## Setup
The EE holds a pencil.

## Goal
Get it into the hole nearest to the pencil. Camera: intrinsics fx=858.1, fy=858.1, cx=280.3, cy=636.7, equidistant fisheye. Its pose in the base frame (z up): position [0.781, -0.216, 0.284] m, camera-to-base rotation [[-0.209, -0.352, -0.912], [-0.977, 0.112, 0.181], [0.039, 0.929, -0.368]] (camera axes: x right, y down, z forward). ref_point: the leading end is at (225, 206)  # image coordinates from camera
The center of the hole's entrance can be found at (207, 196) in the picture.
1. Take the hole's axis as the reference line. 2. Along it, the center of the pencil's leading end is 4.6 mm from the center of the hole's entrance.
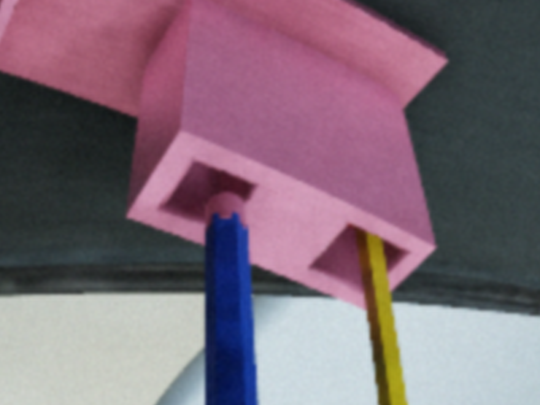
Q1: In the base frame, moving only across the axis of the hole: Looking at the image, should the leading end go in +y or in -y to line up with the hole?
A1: +y
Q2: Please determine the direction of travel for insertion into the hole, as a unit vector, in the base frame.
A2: [0.00, 0.00, -1.00]
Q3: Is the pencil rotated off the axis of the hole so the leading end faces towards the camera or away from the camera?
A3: Away
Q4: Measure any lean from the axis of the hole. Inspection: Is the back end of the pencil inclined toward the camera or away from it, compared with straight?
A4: The back end is inclined 5.4° toward the camera.
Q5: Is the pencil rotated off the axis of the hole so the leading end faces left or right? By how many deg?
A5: 0.9 degrees left
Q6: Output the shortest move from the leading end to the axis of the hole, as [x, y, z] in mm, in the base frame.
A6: [1.0, 4.9, 0.0]
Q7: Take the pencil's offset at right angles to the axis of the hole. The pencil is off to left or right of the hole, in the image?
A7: Right
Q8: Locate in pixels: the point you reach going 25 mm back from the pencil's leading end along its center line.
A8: (227, 260)
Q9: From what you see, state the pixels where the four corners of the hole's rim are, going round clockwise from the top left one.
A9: (191, 158), (257, 185), (221, 232), (158, 208)
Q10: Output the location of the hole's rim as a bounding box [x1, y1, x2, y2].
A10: [158, 158, 257, 232]
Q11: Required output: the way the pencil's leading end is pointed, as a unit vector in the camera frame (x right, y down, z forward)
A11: [-0.06, -0.89, 0.45]
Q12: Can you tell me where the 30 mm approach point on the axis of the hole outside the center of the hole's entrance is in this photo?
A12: (205, 270)
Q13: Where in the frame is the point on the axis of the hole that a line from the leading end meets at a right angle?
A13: (207, 207)
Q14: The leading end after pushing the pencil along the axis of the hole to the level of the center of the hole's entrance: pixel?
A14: (225, 195)
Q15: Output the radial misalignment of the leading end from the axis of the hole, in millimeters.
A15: 5
